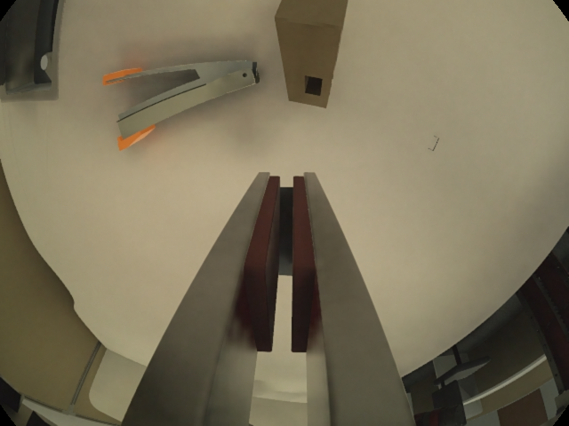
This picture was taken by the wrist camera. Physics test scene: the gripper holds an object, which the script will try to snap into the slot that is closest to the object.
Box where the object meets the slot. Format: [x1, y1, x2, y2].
[140, 0, 480, 340]
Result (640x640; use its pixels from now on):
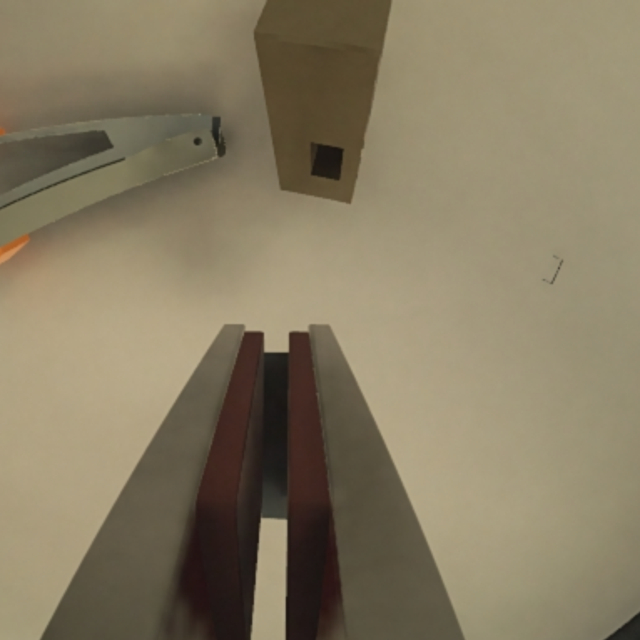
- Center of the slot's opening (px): (326, 162)
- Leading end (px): (280, 353)
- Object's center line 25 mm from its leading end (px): (278, 503)
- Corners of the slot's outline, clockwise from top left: (310, 142), (343, 148), (339, 180), (310, 174)
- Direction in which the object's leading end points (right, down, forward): [0.01, -1.00, -0.06]
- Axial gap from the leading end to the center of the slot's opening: 32.7 mm
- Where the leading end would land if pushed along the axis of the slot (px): (323, 174)
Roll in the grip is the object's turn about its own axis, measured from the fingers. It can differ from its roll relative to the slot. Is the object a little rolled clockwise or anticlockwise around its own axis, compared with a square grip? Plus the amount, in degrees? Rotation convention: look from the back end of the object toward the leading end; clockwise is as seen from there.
Anticlockwise, 7°
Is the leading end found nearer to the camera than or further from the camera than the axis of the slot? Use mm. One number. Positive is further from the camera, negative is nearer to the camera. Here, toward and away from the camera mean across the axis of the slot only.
+4.7
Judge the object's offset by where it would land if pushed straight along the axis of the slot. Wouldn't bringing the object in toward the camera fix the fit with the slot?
Yes
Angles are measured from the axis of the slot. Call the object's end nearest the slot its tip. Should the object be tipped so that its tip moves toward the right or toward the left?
Its tip should move toward the right.
